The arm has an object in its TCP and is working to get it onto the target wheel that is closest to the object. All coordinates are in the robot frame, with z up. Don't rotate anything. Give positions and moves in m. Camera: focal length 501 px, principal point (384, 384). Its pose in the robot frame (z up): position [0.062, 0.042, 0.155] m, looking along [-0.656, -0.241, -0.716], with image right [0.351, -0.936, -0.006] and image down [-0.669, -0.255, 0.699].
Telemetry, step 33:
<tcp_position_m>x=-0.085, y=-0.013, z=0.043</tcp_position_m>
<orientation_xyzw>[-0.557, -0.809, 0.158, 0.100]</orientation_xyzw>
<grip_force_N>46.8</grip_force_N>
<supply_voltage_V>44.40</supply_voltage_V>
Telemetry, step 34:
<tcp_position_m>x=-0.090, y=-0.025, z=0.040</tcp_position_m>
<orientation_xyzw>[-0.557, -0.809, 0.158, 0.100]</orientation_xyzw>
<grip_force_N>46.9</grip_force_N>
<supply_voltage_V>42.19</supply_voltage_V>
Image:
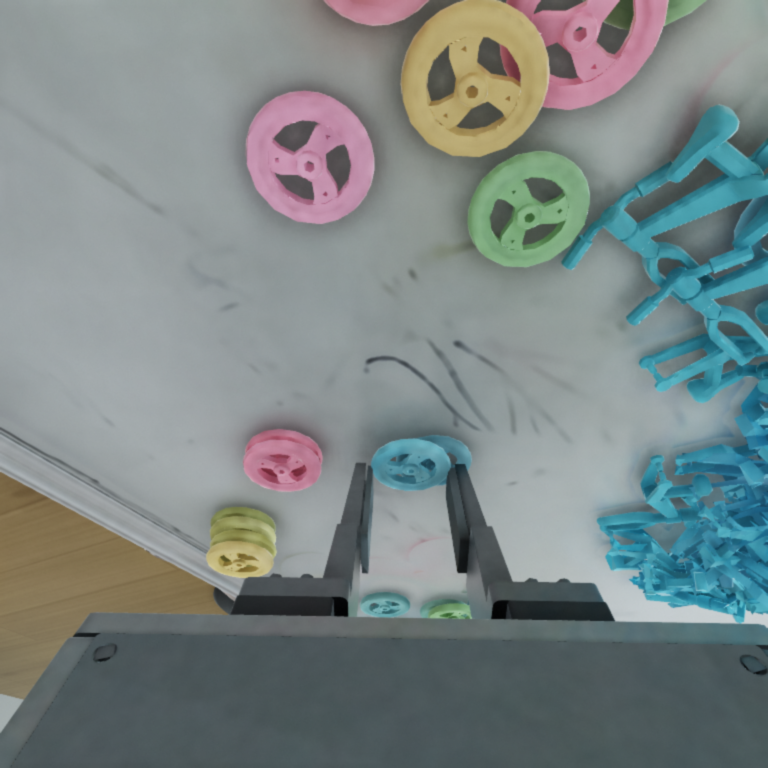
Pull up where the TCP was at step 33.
x=-0.085, y=-0.013, z=0.043
